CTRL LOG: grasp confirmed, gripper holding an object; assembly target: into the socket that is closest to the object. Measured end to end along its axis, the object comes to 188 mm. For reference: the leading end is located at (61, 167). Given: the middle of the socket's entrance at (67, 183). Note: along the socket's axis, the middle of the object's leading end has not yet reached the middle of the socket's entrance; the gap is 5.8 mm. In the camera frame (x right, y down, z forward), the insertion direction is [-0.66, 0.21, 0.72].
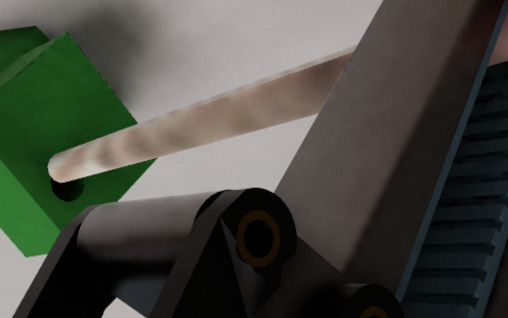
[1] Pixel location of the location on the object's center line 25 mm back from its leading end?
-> (108, 152)

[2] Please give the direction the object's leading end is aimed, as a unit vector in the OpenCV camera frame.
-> [-0.67, 0.22, 0.71]

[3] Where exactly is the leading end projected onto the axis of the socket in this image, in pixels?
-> (77, 180)

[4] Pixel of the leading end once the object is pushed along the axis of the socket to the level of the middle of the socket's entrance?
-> (51, 170)

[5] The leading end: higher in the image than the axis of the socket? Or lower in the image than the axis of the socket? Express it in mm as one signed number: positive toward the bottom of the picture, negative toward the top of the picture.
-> -5

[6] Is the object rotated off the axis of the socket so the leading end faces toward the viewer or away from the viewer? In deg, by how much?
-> 1 deg toward

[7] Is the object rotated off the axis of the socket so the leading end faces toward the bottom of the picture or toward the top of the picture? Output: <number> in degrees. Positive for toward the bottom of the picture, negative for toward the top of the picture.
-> 0

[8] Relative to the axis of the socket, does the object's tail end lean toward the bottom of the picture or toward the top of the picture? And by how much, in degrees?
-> 0 deg

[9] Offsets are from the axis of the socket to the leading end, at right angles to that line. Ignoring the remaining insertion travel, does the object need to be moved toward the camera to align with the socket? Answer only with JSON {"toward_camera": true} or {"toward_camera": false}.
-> {"toward_camera": false}
